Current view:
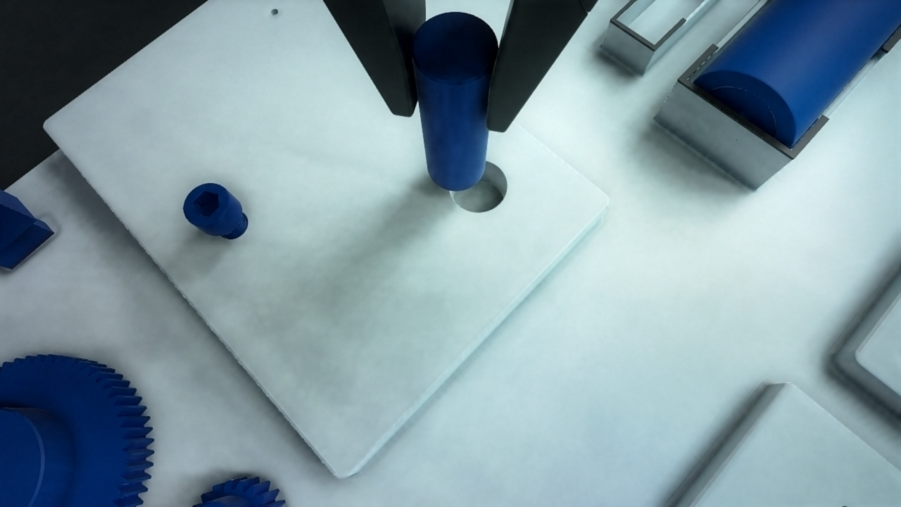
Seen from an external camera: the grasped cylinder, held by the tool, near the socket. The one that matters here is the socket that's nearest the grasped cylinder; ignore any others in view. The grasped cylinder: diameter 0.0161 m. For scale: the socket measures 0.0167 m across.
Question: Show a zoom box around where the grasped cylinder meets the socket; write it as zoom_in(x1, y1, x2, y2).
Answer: zoom_in(280, 0, 580, 300)
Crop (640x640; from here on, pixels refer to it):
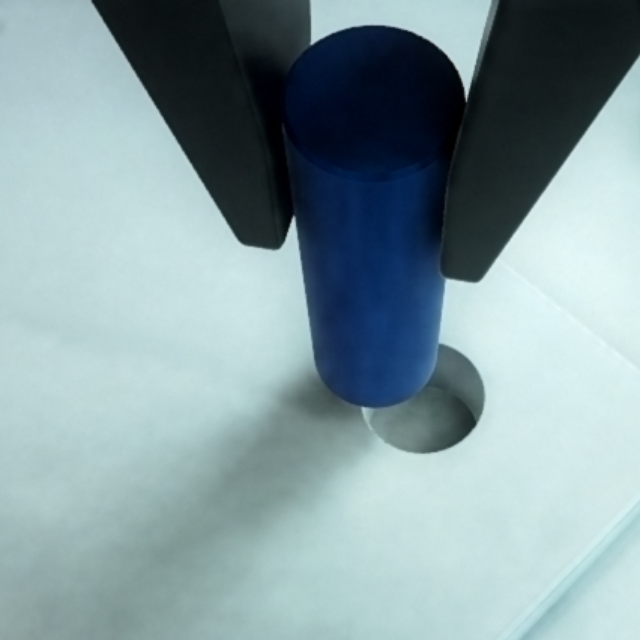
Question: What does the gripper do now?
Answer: Tilt the grasped cylinder's tail end 2° left and 2° away from the camera, pivoting on its lower end. Shift the grasped cylinder 6.0 mm right and 2.7 mm towards the camera. Then push it straight in.
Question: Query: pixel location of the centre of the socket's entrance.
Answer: [422, 396]
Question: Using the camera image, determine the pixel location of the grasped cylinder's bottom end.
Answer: [375, 352]
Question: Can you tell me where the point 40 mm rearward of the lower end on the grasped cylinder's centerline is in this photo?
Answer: [373, 163]
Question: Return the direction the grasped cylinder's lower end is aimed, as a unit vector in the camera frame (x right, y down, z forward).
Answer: [0.02, 0.28, 0.96]
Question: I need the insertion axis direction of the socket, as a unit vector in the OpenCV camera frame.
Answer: [0.05, 0.32, 0.95]
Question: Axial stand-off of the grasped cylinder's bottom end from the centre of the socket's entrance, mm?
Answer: 8.0 mm
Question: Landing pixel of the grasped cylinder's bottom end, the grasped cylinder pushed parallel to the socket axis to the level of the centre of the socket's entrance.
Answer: [377, 380]
